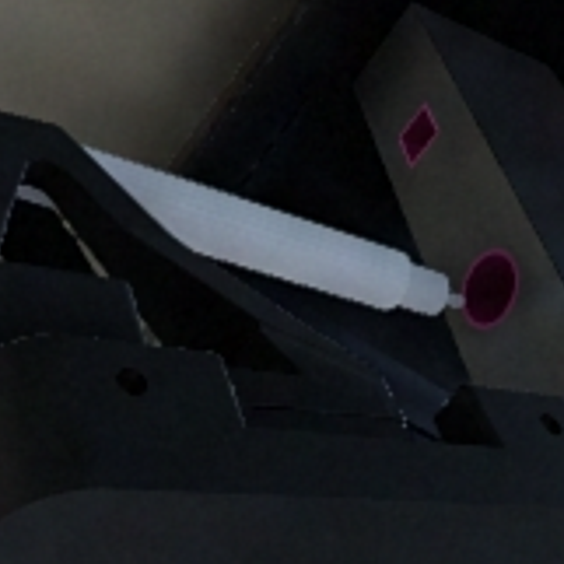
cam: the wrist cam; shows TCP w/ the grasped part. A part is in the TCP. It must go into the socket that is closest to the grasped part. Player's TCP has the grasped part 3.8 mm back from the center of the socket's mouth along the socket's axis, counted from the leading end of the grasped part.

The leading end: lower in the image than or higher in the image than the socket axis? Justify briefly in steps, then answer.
Leading end at [462, 303], socket at [489, 288]
Gap along the axis ≈ 3.8 mm
Pushed straight in, it lands at [476, 307]
Its miss has a component of 21.9 px toward the bottom of the picture
Scale that way ≈ 4.82 px/mm
Offset = 21.9 / 4.82 = 4.5 mm
Answer: lower
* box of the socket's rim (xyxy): [465, 253, 514, 324]
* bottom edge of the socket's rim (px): [478, 323]
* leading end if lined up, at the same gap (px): [475, 283]
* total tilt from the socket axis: 1°
